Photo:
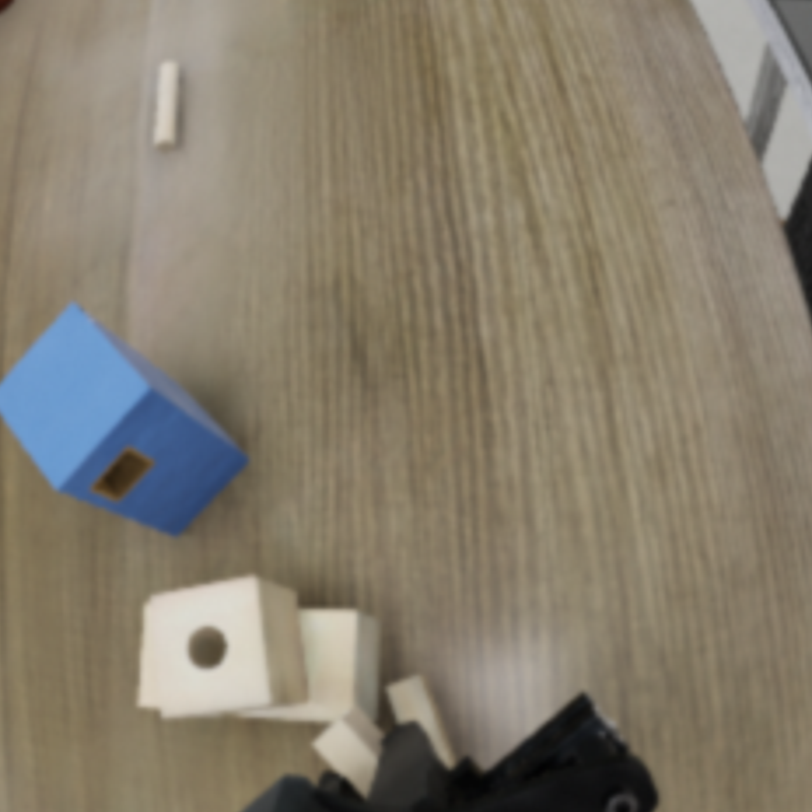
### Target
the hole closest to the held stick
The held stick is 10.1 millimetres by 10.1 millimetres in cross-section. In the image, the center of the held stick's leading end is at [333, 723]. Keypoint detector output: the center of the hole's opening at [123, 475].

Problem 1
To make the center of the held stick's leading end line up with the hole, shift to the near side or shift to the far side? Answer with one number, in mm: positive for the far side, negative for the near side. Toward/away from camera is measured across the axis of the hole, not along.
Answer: 7.1
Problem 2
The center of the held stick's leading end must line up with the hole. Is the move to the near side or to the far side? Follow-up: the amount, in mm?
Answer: 7.1 mm to the far side
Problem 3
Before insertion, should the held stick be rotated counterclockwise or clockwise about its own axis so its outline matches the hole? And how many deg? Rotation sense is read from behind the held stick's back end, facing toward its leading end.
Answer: Hard to tell from this view: probably between 37 deg clockwise and 0 deg. A closer look or another angle would help.
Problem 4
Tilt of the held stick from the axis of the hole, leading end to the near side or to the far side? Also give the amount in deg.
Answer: 12 deg to the near side
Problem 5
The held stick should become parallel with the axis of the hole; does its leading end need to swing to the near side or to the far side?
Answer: far side
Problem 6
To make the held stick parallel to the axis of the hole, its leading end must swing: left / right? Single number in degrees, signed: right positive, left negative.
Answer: 1
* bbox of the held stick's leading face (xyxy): [311, 703, 356, 744]
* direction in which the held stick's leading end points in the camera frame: [-0.67, -0.74, 0.04]
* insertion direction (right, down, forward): [-0.67, -0.71, 0.24]
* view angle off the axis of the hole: 58 deg
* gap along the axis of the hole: 88.6 mm
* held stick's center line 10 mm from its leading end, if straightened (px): [363, 756]
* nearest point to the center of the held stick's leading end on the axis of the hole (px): [337, 726]
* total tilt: 12 deg
